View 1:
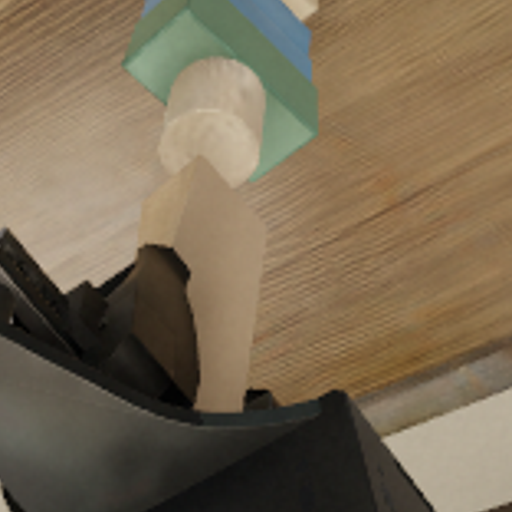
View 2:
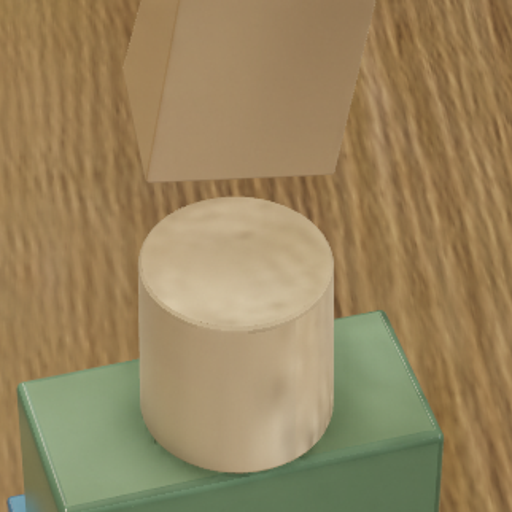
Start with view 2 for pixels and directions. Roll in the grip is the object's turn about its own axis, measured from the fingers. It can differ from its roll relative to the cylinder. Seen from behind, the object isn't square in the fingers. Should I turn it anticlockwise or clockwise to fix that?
clockwise
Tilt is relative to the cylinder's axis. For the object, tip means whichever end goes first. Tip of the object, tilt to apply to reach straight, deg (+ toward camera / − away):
8.3°
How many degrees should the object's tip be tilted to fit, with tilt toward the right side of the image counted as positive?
10.0°
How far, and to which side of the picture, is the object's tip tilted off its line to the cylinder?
10.0° to the left
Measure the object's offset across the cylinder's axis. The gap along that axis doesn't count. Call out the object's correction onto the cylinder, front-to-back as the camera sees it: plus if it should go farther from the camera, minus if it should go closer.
+2 mm
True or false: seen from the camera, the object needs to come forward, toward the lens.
False
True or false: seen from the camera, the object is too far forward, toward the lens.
True
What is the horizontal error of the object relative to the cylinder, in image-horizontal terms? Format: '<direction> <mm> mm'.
left 1 mm
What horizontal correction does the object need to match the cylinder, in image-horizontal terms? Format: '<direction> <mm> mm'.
right 1 mm
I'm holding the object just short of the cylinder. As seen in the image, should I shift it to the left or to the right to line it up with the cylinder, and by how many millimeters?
To the right, 1 mm
